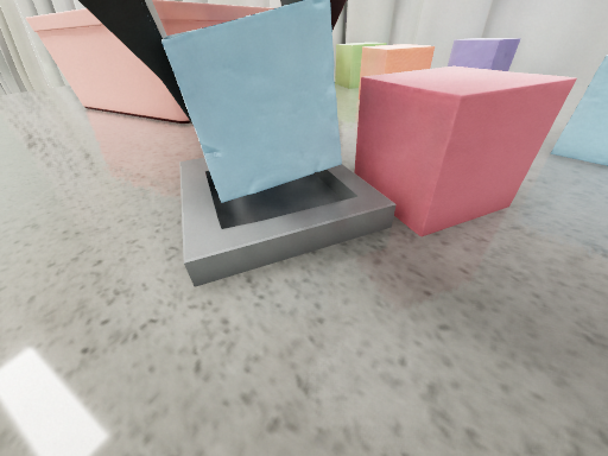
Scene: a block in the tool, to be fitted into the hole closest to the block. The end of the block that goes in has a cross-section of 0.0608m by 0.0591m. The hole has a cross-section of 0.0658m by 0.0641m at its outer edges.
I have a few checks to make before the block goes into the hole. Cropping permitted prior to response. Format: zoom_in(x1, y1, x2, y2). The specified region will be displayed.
zoom_in(120, 0, 480, 360)
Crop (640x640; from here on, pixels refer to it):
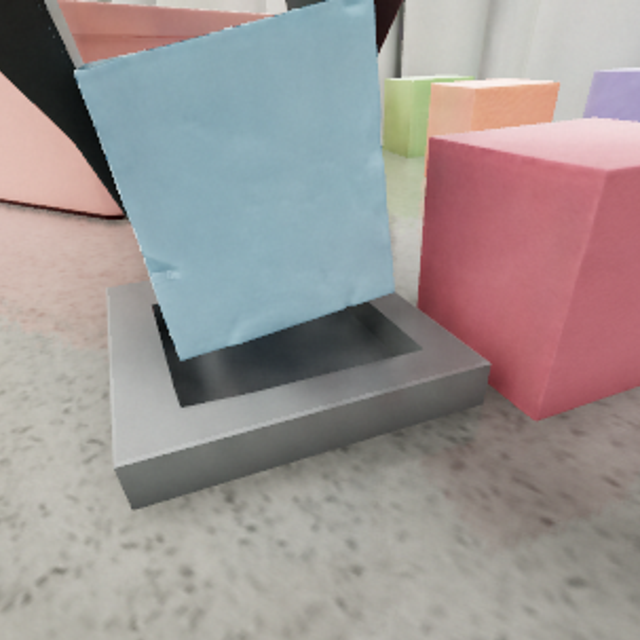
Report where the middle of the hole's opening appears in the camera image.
(273, 324)
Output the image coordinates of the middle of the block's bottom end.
(262, 288)
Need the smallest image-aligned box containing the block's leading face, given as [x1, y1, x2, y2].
[158, 237, 395, 365]
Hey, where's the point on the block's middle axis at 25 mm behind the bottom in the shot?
(240, 204)
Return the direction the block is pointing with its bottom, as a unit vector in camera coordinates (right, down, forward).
[0.16, 0.77, 0.62]
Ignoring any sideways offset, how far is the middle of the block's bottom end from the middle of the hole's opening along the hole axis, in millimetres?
7 mm
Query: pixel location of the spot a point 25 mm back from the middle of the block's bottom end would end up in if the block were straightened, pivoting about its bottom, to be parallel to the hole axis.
(251, 202)
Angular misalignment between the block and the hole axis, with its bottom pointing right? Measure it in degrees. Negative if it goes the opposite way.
+7
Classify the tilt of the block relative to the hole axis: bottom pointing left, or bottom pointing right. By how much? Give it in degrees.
7° right
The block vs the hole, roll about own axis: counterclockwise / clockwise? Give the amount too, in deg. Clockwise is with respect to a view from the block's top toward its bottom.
1° clockwise
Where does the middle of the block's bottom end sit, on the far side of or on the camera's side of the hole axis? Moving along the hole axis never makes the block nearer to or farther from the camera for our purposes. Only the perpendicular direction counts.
far side
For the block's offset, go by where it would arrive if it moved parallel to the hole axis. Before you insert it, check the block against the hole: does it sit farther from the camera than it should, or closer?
Farther
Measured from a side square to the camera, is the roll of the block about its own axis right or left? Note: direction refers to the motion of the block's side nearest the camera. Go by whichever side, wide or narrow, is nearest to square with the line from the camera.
right
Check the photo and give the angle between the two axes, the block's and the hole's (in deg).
7
